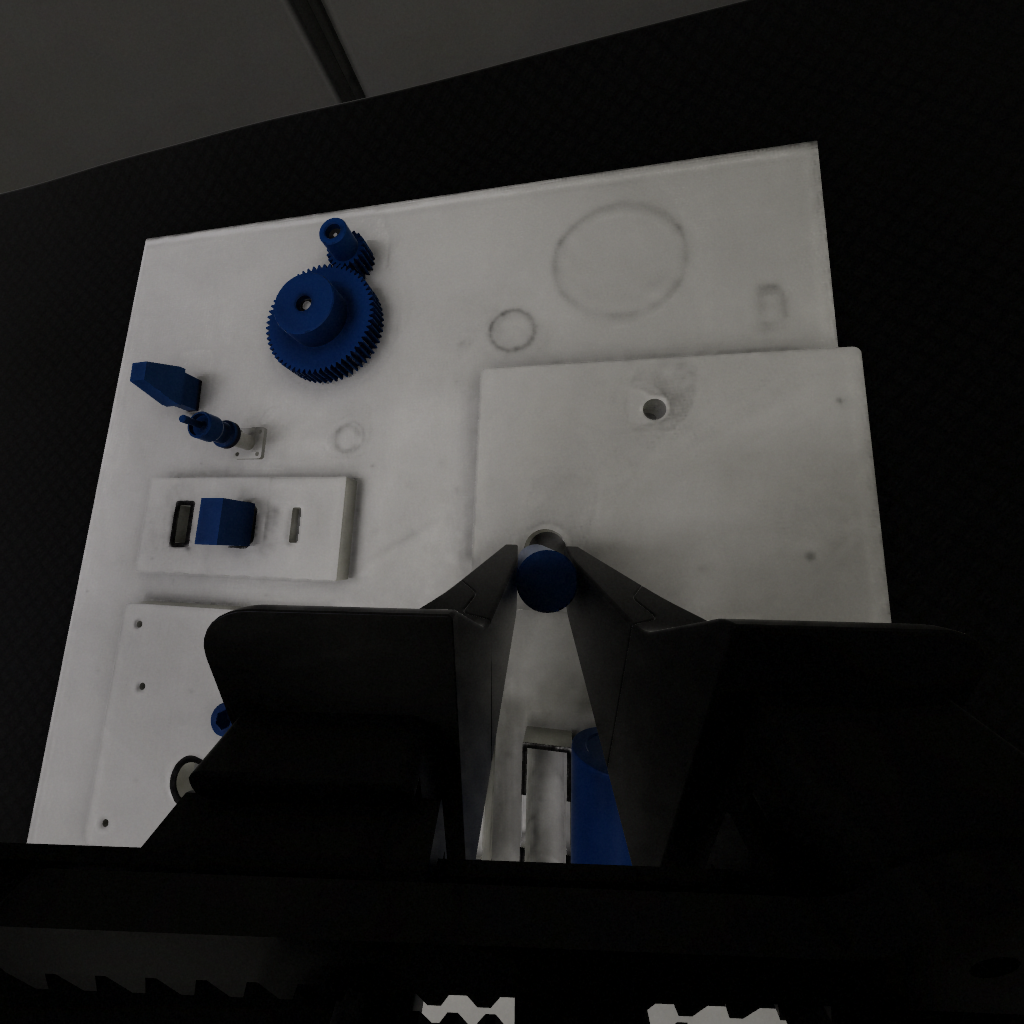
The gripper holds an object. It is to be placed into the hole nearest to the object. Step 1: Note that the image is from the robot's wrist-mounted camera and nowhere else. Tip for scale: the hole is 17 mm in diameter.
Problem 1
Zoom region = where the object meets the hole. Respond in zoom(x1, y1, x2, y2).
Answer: zoom(460, 510, 580, 630)
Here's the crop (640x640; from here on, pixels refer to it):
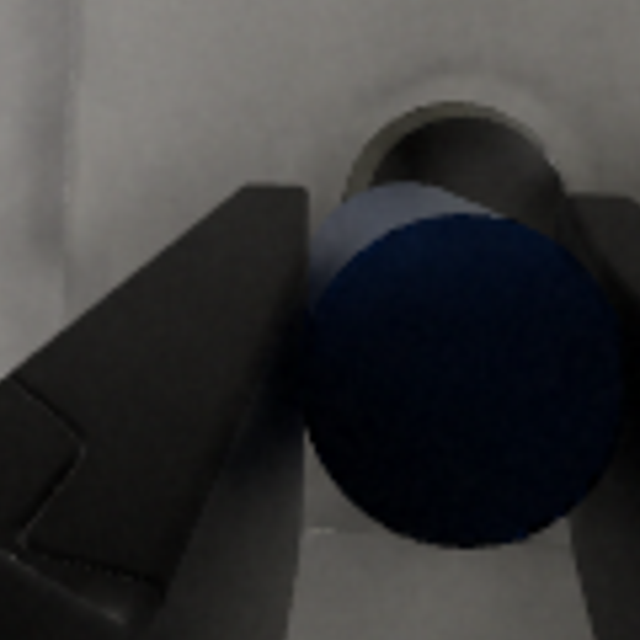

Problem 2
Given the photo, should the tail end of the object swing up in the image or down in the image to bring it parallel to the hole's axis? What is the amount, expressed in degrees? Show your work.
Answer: Leading end at (404, 289)
30 mm back along its center line: (435, 335)
If it were straight, that would be at (359, 297)
The difference has a component of 37.8 px down in the image
At about 17.36 px/mm, that's 37.8 / 17.36 = 2.2 mm
Its tail end leans asin(2.2 / 30) = 4° that way, so its leading end points up in the image
So: 4 degrees up

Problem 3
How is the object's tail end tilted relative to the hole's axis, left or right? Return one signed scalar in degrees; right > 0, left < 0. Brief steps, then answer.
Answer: Leading end at (404, 289)
30 mm back along its center line: (435, 335)
If it were straight, that would be at (359, 297)
The difference has a component of 75.1 px right
At about 17.08 px/mm, that's 75.1 / 17.08 = 4.4 mm
Its tail end leans asin(4.4 / 30) = 8° that way, so its leading end points left
So: 8

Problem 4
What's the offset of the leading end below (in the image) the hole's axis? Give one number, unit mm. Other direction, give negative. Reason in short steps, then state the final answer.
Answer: Leading end at (404, 289), hole at (454, 215)
Gap along the axis ≈ 3.1 mm
Pushed straight in, it lands at (408, 288)
Its miss has a component of 73.5 px down in the image
Scale that way ≈ 13.18 px/mm
Offset = 73.5 / 13.18 = 5.6 mm
So: 5.6

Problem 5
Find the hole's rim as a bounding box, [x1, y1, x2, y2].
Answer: [344, 103, 568, 328]

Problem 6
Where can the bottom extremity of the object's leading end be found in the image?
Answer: (405, 396)

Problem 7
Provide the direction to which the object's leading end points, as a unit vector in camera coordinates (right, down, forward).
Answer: [0.01, 0.06, 1.00]

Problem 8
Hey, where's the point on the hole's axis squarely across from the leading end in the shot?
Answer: (452, 214)
